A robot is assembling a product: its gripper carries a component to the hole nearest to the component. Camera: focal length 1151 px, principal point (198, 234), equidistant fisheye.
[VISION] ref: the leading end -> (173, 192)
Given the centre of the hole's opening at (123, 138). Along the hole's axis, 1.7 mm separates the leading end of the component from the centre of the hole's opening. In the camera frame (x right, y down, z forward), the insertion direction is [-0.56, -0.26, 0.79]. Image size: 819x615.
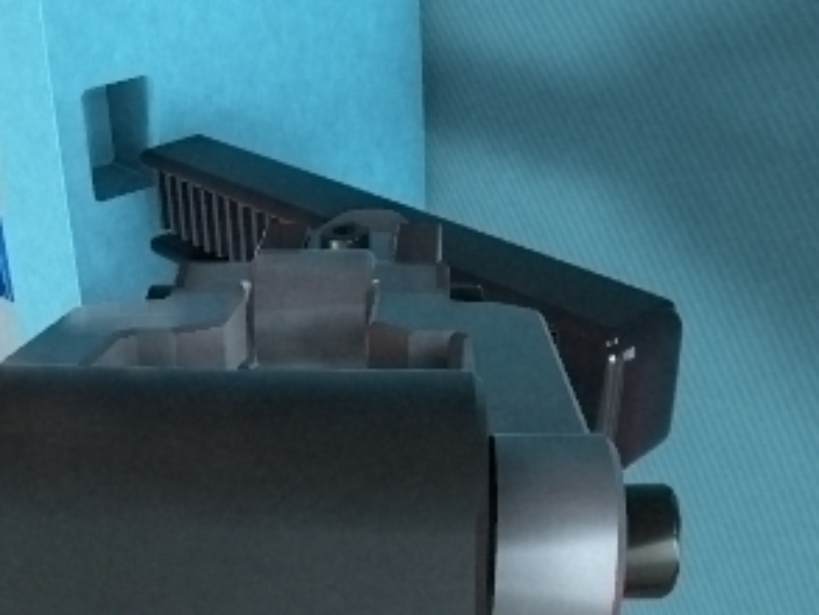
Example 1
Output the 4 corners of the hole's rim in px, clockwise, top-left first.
(80, 90), (152, 73), (163, 183), (95, 203)

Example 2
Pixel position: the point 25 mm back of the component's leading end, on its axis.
(255, 226)

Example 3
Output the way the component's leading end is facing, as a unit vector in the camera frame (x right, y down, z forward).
[-0.57, -0.26, 0.78]

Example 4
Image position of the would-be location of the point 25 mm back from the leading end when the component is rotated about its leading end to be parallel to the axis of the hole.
(253, 226)

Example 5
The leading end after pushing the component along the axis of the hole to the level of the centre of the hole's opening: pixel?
(169, 189)

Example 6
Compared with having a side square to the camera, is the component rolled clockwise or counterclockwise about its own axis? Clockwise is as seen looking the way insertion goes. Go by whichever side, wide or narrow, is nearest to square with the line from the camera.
counterclockwise

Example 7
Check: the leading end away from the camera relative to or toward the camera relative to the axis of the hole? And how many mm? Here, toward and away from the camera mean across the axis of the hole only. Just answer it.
13.7 mm away

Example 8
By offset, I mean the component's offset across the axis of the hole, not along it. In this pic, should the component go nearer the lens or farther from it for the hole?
Nearer

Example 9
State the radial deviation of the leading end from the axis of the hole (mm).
14.8
